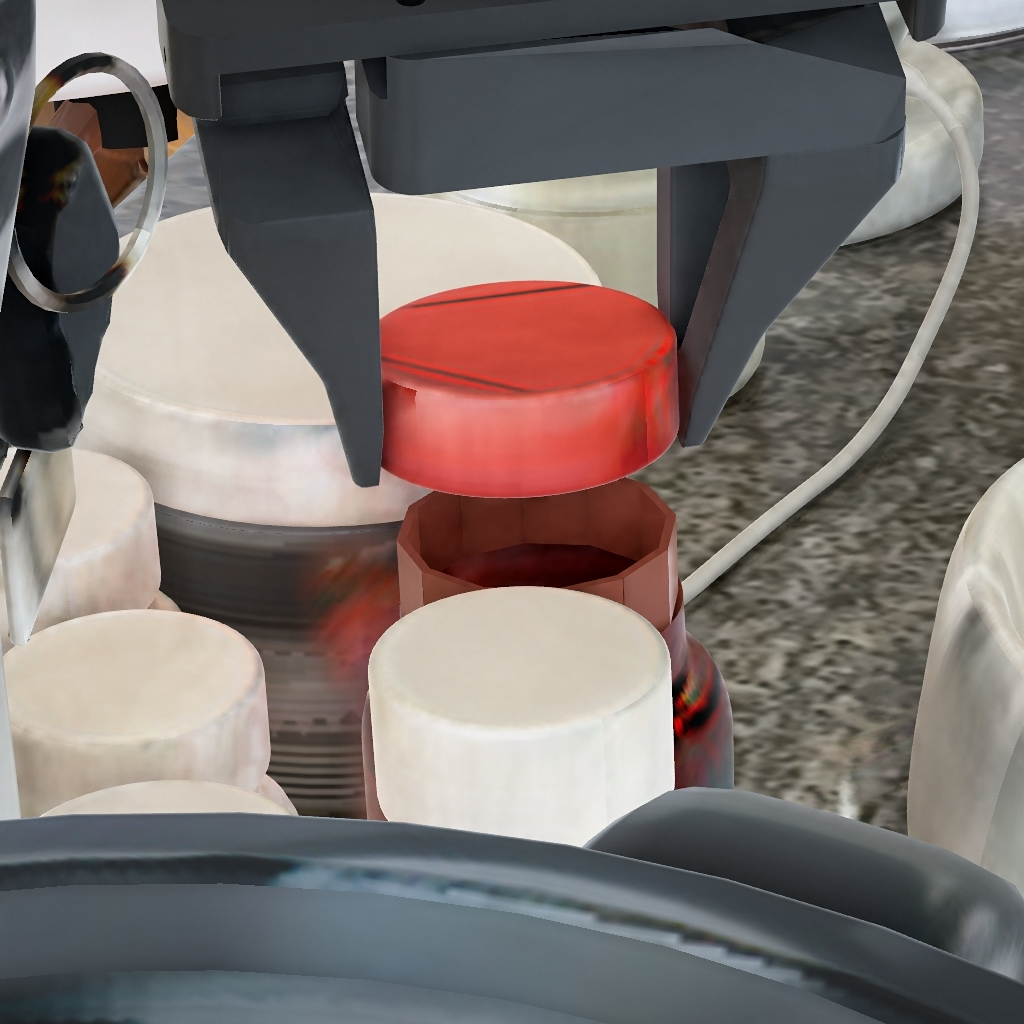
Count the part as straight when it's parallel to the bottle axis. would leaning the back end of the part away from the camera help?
no
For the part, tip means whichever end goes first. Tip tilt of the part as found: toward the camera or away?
As found, the tip is tilted 3° toward the camera.
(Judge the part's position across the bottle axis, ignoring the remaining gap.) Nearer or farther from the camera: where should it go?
nearer
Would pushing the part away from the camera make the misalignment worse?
Yes
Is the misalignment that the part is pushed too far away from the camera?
Yes
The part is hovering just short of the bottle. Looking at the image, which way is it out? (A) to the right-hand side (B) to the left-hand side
B
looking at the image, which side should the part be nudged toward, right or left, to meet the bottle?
right
